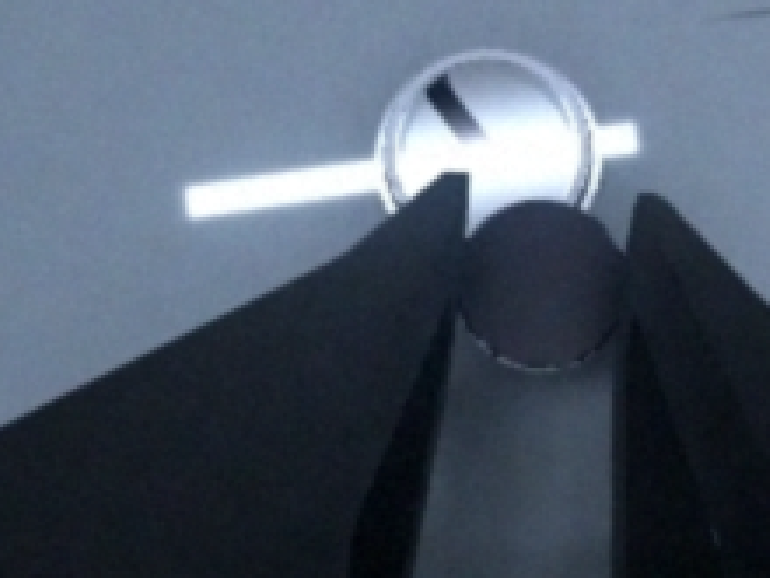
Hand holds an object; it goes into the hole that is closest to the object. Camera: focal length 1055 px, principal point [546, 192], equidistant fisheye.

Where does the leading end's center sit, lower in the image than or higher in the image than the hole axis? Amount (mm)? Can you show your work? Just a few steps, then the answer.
Leading end at [541, 287], hole at [487, 148]
Gap along the axis ≈ 6.5 mm
Pushed straight in, it lands at [539, 289]
Its miss has a component of 141.0 px toward the bottom of the picture
Scale that way ≈ 8.04 px/mm
Offset = 141.0 / 8.04 = 17.5 mm
So: lower, 17.5 mm
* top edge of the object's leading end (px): [540, 205]
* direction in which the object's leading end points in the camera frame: [-0.06, 0.29, 0.96]
